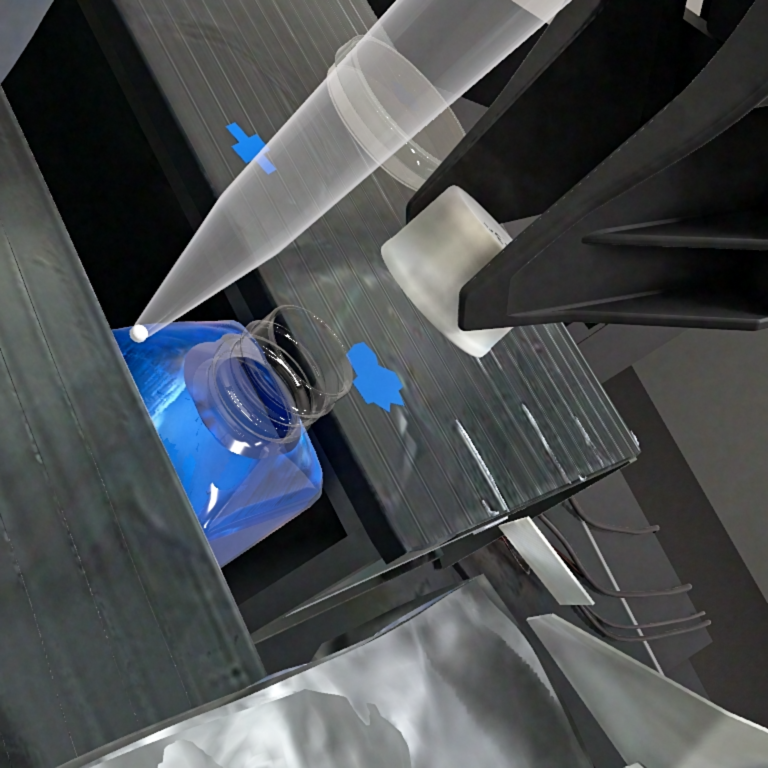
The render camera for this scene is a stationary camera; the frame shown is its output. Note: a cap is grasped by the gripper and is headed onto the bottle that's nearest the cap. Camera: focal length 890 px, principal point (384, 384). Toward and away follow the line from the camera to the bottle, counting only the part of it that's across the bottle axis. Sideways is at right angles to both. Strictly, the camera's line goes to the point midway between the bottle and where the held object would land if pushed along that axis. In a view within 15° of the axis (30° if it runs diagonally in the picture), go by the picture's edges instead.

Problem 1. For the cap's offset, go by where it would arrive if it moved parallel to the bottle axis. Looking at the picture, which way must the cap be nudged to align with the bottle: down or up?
Up
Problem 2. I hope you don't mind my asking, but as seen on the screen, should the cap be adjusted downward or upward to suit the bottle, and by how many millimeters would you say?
Upward, 10.6 mm
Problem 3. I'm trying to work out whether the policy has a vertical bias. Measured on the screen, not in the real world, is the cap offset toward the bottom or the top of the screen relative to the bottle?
Bottom
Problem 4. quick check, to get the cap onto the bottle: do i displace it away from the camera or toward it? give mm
away from the camera, 7.4 mm
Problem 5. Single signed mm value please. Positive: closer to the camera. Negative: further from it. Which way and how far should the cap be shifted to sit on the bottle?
-7.4
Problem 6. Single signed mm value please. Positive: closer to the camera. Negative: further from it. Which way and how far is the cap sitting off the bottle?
7.4
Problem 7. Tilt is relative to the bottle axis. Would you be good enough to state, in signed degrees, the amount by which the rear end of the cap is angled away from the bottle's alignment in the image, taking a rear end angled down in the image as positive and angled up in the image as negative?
-3.8°
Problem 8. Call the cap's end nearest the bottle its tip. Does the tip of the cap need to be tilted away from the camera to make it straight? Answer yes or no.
yes
